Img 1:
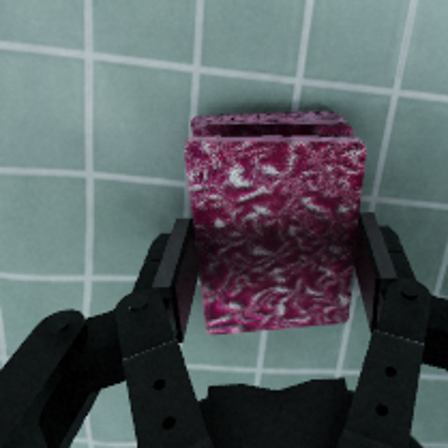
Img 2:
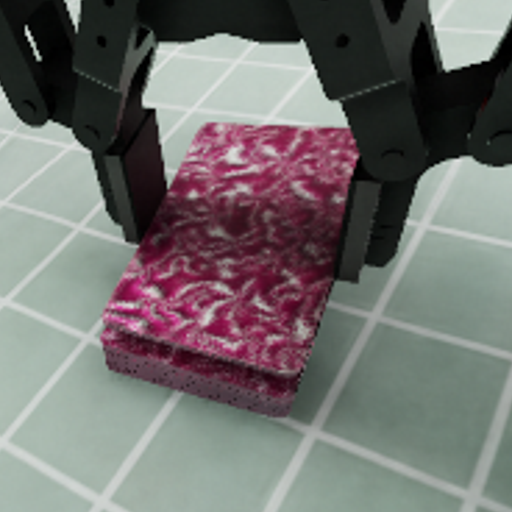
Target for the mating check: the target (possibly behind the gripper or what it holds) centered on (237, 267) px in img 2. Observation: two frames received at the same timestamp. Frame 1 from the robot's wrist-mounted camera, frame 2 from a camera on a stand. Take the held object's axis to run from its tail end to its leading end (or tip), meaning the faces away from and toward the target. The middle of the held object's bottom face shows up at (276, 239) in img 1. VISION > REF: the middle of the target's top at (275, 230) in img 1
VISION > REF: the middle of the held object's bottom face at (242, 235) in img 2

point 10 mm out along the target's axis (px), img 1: (275, 244)
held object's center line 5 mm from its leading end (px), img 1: (276, 248)
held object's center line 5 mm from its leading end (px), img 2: (241, 224)
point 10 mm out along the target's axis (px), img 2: (238, 243)
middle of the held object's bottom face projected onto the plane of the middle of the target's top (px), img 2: (241, 262)
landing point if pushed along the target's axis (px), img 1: (276, 223)

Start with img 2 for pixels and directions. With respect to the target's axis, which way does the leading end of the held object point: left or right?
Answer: right

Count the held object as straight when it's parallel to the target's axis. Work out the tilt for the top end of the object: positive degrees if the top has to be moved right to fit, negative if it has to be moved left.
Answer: +3°

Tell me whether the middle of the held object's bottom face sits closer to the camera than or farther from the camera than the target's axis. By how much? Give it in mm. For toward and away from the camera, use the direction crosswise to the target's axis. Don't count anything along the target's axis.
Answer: 3 mm farther

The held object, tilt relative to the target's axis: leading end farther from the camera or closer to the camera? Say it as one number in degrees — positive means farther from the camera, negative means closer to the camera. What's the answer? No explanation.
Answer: 9

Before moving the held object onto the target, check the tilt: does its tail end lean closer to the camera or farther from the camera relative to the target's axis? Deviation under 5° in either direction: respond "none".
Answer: closer

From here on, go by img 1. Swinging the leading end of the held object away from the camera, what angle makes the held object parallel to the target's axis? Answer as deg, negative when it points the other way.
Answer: 10

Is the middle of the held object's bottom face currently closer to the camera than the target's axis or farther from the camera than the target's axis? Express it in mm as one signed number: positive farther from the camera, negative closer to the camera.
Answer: -3
